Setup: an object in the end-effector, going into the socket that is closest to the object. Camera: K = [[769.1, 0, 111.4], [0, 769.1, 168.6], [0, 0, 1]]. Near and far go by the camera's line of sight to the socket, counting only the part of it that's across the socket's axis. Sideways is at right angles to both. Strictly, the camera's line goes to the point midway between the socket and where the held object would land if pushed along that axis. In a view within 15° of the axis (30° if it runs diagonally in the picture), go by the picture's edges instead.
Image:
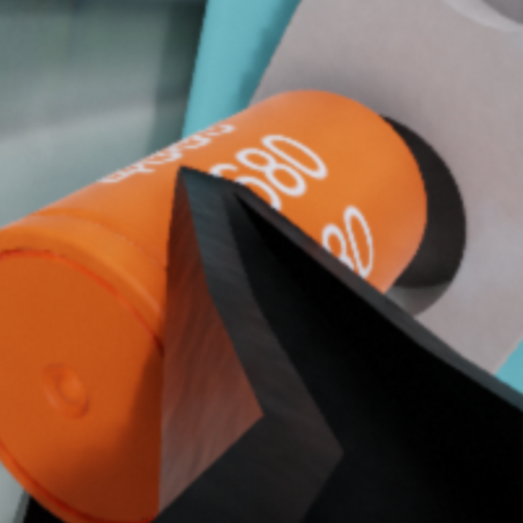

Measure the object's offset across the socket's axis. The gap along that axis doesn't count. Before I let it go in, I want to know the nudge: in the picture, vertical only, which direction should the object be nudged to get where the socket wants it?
Down
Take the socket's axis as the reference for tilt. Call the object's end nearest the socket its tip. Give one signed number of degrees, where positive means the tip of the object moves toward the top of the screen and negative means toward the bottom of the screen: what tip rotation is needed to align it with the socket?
-8
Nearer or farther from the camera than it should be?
farther
